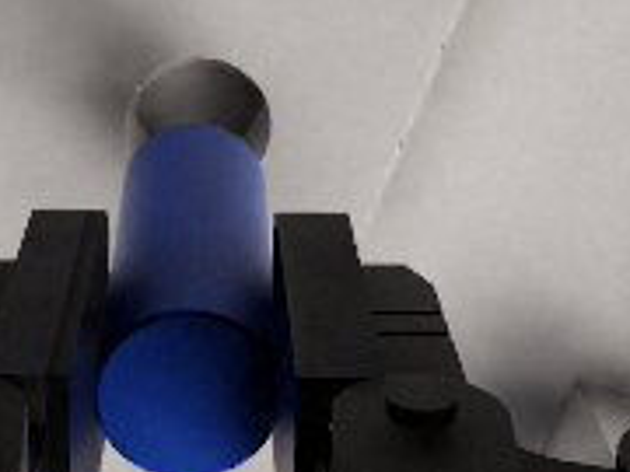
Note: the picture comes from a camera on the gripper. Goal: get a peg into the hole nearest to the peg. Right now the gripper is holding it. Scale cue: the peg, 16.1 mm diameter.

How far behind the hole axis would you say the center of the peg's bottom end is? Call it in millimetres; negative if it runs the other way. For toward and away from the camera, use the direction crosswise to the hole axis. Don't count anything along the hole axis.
3.9
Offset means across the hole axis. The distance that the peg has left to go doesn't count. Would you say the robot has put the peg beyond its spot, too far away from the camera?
Yes
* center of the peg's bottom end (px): x=194, y=189
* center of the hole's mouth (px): x=198, y=126
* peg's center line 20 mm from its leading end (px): x=192, y=260
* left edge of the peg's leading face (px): x=123, y=192
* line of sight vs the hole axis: 18.9°
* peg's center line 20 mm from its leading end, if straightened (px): x=198, y=260
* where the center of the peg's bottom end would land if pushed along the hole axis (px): x=192, y=157
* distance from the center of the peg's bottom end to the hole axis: 4.0 mm
